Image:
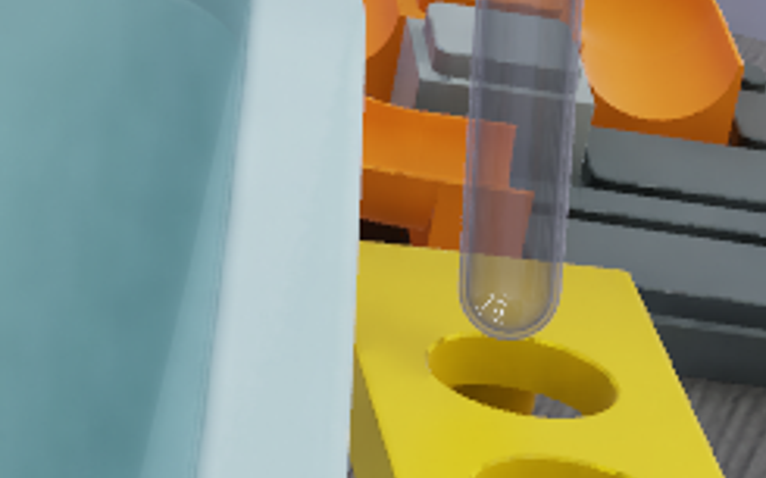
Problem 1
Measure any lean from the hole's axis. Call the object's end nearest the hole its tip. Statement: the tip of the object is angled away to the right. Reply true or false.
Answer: true
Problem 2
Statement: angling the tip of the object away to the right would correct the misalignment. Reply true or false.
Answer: false
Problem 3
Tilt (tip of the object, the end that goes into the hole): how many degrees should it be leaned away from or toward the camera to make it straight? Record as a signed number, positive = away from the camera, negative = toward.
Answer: 4°
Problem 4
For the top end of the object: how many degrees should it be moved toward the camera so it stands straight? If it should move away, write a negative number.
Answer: +4°
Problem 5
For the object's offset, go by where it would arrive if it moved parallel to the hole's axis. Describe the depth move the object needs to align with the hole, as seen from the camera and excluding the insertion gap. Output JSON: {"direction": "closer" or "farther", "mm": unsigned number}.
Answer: {"direction": "farther", "mm": 3.4}
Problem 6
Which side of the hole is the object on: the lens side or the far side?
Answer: the lens side
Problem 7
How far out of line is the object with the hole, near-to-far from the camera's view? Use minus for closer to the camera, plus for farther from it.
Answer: -3.4 mm
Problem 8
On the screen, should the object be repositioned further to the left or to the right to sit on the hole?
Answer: It should be repositioned further to the right.
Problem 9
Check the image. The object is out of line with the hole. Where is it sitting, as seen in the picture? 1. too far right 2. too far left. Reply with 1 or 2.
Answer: 2
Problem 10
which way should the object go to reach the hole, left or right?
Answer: right
